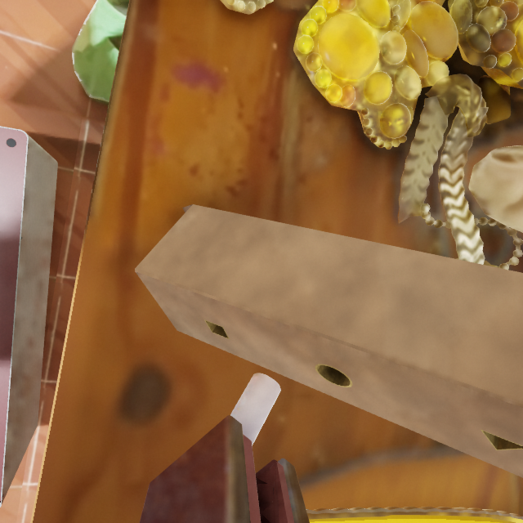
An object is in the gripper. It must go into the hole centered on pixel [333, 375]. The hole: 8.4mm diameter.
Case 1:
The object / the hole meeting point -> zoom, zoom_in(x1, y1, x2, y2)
zoom_in(160, 250, 390, 480)
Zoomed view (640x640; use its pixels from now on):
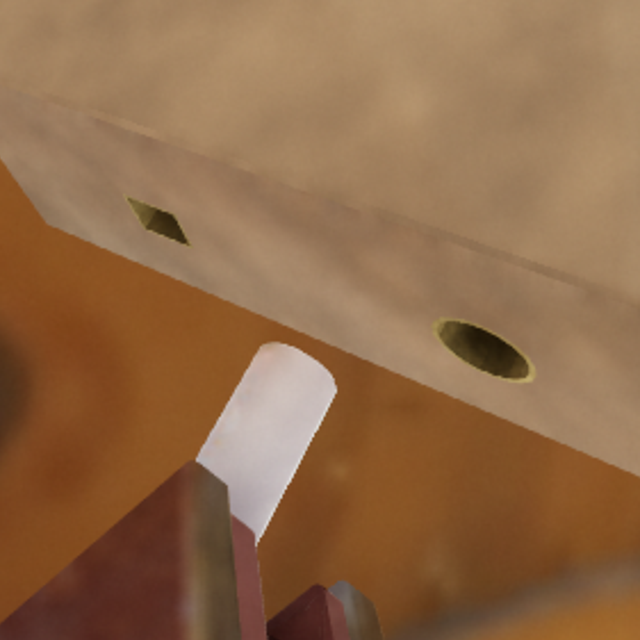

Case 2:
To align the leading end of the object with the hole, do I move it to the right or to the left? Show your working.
Leading end at [300, 364], hole at [482, 350]
Gap along the axis ≈ 8.4 mm
Pushed straight in, it lands at [346, 280]
Its miss has a component of 153.0 px to the left
Scale that way ≈ 11.91 px/mm
Offset = 153.0 / 11.91 = 12.8 mm
So: Right

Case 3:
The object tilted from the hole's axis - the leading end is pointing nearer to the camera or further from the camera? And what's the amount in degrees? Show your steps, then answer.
Leading end at [300, 364]
10 mm back along its center line: [240, 474]
If it were straight, that would be at [240, 474]
The difference has a component of 0.1 px nearer to the camera
At about 2.68 px/mm, that's 0.1 / 2.68 = 0.0 mm
Its rear end leans asin(0.0 / 10) = 0° that way
So: 0°

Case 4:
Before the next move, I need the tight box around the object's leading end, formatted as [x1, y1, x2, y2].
[263, 338, 338, 389]

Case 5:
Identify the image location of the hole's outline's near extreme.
[493, 334]

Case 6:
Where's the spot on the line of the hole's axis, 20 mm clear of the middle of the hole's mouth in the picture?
[378, 581]

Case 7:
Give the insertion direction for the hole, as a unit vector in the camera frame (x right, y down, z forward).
[0.48, -0.71, 0.51]

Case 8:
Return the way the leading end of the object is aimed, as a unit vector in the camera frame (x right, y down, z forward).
[0.49, -0.71, 0.51]

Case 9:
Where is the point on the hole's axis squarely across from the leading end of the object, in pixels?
[441, 441]
